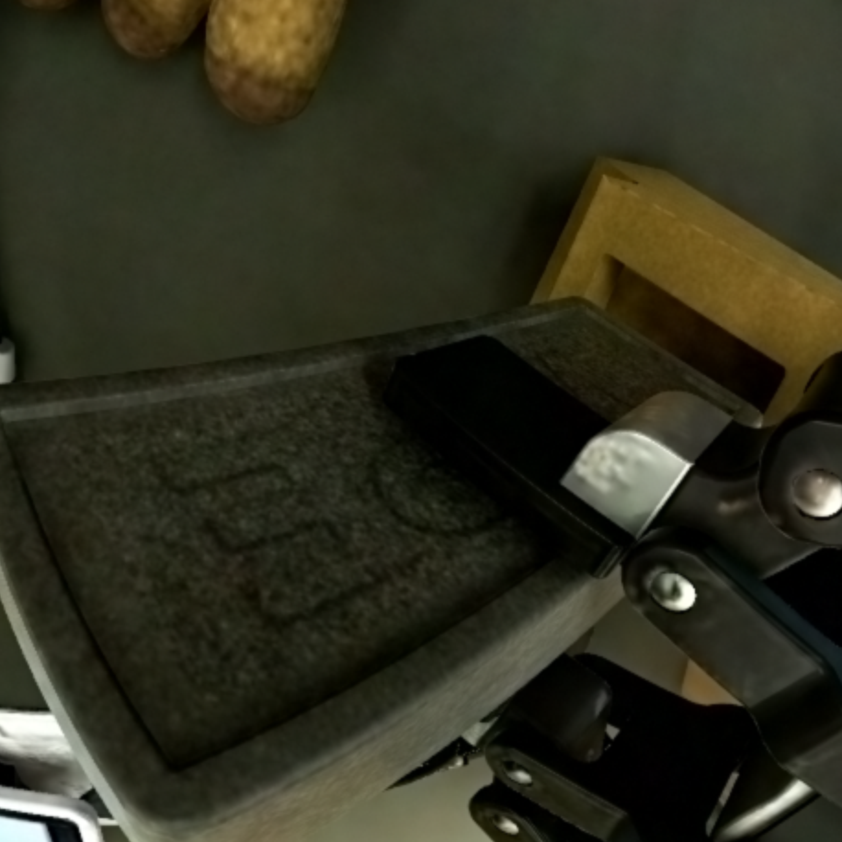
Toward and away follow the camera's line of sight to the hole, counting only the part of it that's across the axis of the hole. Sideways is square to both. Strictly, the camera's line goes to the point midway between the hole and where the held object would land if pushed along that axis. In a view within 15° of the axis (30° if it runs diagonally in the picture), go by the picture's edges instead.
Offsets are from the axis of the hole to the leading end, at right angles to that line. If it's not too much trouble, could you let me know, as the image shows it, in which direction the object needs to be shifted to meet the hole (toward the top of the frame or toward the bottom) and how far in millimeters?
Toward the top of the frame, 7.3 mm
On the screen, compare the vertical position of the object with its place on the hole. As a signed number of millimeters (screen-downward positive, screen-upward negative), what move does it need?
-7.3 mm
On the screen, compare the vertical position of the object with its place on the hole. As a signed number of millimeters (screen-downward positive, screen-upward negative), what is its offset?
+7.3 mm
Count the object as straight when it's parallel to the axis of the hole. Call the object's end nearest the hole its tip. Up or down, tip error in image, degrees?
Up 9°
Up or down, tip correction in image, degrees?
Down 9°
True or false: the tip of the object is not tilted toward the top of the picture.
False
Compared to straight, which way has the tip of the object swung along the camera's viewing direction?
Away from the camera
